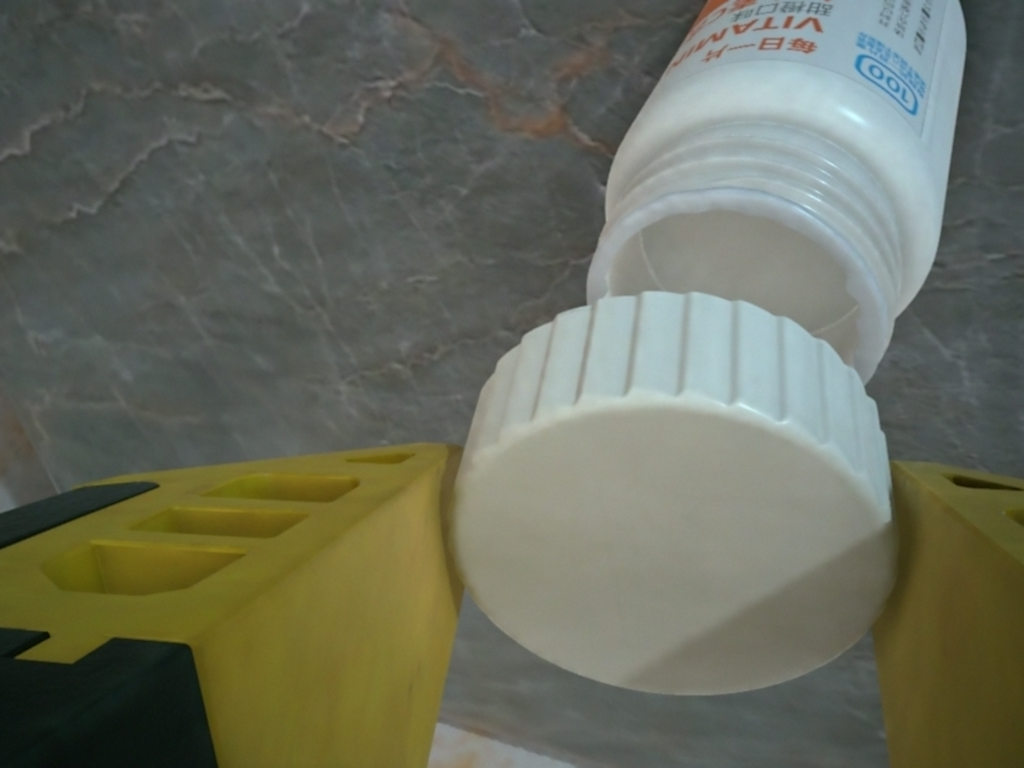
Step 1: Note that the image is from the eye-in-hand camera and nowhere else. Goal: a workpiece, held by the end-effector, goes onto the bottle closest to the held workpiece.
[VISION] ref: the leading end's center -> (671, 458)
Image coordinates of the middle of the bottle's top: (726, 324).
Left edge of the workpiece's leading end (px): (474, 414)
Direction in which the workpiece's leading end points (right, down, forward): [0.17, -0.63, 0.76]
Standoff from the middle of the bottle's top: 24 mm
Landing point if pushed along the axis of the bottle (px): (720, 321)
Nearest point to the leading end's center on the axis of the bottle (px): (678, 462)

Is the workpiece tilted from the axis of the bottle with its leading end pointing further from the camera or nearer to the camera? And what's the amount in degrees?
5 degrees further

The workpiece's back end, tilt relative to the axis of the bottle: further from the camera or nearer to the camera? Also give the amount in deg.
5 degrees nearer

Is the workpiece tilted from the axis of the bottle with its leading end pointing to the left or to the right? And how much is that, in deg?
10 degrees left

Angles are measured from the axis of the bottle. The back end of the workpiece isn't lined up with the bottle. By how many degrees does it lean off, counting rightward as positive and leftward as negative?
+10°
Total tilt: 11 degrees
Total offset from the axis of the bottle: 1 mm
